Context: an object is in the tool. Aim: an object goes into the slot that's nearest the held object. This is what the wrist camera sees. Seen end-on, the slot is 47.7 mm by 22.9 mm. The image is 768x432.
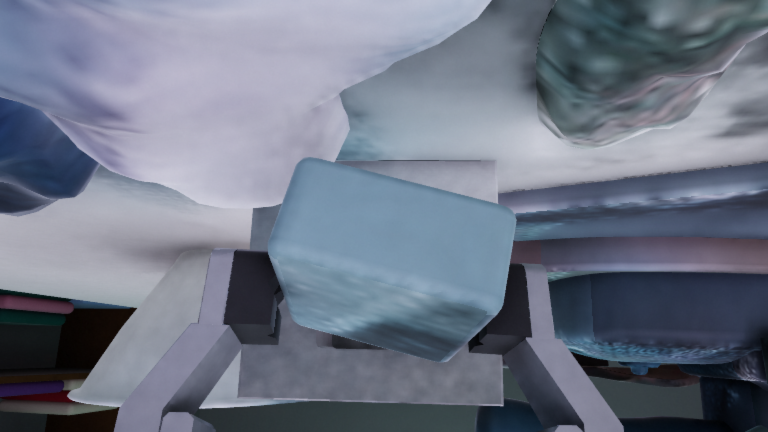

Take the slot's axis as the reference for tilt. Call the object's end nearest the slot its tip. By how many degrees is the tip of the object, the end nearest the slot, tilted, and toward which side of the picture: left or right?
6.5° to the left

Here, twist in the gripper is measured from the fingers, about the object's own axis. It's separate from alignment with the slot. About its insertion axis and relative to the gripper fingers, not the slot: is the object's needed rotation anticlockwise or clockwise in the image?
anticlockwise

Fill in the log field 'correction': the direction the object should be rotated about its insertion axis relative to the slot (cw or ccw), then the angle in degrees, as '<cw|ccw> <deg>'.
ccw 13.0

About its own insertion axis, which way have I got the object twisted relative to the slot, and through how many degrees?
Clockwise, through 13.0 degrees.

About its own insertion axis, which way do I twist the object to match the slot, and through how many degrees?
Counterclockwise, through 13.0 degrees.

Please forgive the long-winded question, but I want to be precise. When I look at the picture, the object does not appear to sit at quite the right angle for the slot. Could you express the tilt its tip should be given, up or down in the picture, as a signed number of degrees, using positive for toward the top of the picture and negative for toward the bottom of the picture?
+10.4°

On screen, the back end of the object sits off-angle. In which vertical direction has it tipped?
Up
